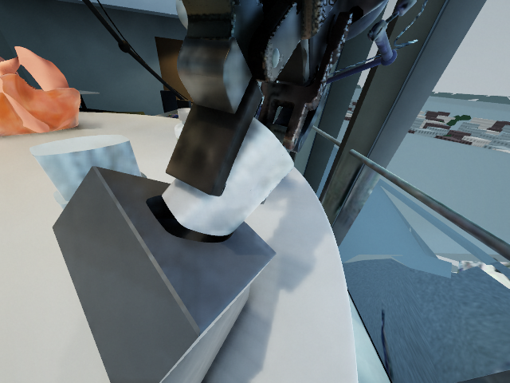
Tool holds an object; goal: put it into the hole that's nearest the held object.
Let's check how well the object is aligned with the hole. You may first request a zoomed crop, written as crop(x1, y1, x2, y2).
crop(80, 80, 320, 320)
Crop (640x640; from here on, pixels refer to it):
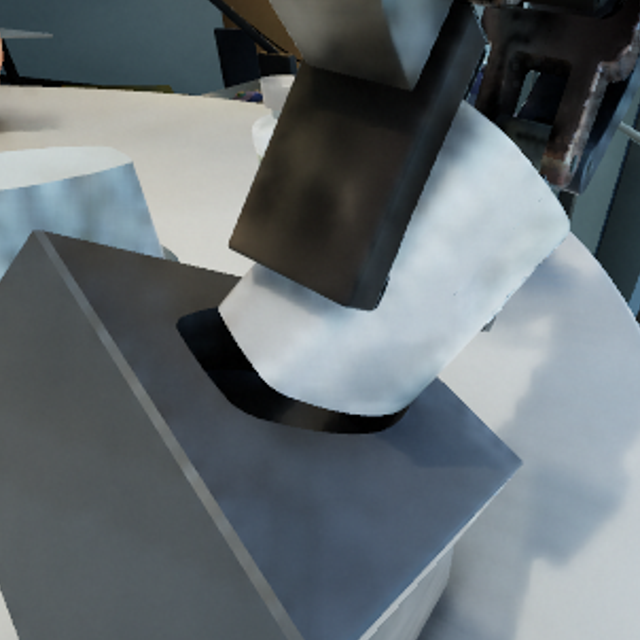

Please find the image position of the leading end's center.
(338, 352)

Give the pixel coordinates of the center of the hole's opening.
(320, 364)

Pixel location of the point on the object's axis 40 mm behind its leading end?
(485, 189)

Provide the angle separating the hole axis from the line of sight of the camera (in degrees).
66 deg

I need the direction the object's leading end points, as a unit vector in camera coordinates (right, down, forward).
[-0.68, 0.73, 0.13]

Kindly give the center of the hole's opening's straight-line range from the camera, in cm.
8.2 cm

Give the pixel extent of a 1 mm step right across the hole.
5.6

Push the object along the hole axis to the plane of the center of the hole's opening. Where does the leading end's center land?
(329, 365)

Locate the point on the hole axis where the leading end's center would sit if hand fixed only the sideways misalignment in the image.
(330, 351)

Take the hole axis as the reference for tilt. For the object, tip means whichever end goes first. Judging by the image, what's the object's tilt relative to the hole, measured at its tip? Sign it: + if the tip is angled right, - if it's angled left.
-4°

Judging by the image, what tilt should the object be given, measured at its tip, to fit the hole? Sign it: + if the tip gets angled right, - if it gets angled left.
4°

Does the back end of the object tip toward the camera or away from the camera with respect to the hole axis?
Toward

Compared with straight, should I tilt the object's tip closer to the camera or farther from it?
Closer to the camera.

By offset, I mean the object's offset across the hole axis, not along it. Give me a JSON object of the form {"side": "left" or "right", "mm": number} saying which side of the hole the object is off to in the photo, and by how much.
{"side": "right", "mm": 1.2}

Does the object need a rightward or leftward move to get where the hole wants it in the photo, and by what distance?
Leftward, 1.2 mm

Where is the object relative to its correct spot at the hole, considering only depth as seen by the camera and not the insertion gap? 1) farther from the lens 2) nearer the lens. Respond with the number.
1

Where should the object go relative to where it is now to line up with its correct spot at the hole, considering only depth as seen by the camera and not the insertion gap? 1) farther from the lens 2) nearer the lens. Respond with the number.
2
